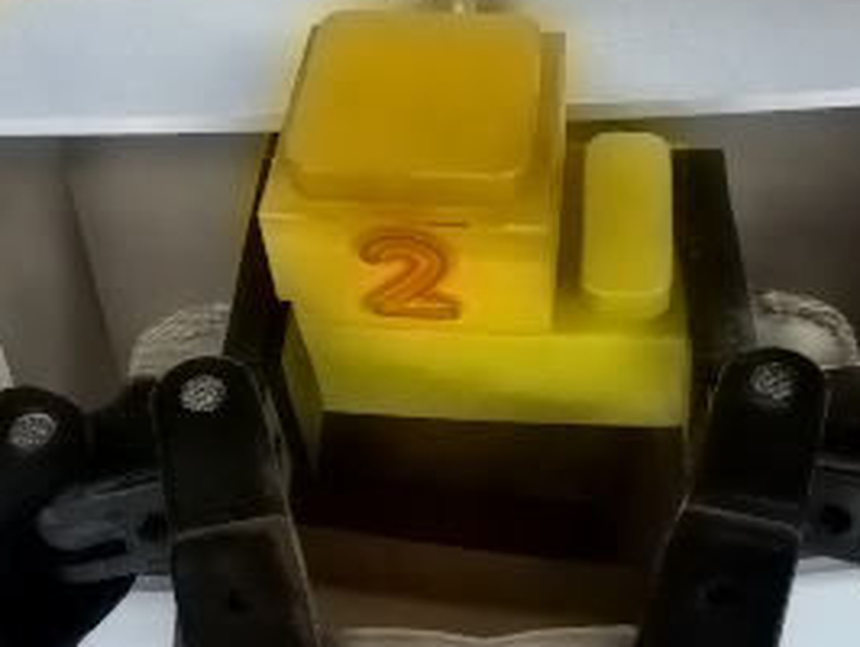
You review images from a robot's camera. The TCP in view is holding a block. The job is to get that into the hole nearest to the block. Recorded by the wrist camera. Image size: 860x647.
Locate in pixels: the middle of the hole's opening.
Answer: x=482, y=454

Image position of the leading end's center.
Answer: x=501, y=323

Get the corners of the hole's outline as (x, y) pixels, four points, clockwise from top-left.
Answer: x=308, y=340, x=648, y=391, x=676, y=570, x=284, y=522

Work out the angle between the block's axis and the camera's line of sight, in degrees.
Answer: 37

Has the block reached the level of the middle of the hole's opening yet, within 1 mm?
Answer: No

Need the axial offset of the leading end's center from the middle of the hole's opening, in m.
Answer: 0.0150

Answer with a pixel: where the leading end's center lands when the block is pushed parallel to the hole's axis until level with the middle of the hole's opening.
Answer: x=478, y=401

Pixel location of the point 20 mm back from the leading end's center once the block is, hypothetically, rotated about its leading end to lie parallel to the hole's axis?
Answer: x=535, y=205

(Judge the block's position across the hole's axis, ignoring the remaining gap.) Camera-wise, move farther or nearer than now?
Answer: Nearer

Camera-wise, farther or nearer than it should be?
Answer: Farther

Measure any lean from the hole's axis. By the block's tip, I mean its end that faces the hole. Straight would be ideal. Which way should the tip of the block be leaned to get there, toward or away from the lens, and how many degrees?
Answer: Toward the lens, 15°

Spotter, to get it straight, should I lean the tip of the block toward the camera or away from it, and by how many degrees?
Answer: Toward the camera, 15°

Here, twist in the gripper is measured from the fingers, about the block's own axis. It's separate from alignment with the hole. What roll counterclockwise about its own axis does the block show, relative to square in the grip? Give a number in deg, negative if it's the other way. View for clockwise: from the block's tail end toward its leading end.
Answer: -4

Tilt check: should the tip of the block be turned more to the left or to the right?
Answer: left

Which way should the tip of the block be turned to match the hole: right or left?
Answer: Left

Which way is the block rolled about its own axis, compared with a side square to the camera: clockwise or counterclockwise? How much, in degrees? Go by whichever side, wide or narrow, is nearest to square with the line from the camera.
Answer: 7° clockwise

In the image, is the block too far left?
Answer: Yes

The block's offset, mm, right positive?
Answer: -2.5 mm

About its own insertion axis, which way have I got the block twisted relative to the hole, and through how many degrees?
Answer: Clockwise, through 4 degrees.

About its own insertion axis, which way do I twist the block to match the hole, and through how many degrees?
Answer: Counterclockwise, through 4 degrees.

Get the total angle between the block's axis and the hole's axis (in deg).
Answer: 19
